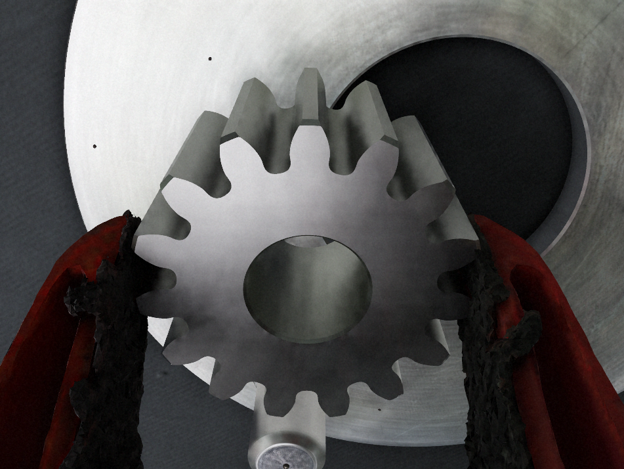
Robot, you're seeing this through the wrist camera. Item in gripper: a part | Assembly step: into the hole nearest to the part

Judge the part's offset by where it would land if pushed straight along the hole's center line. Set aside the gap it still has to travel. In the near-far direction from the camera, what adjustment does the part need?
Move it farther from the camera.
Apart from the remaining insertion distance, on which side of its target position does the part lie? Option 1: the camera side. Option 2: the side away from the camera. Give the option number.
1
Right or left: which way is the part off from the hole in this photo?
It's off to the left.
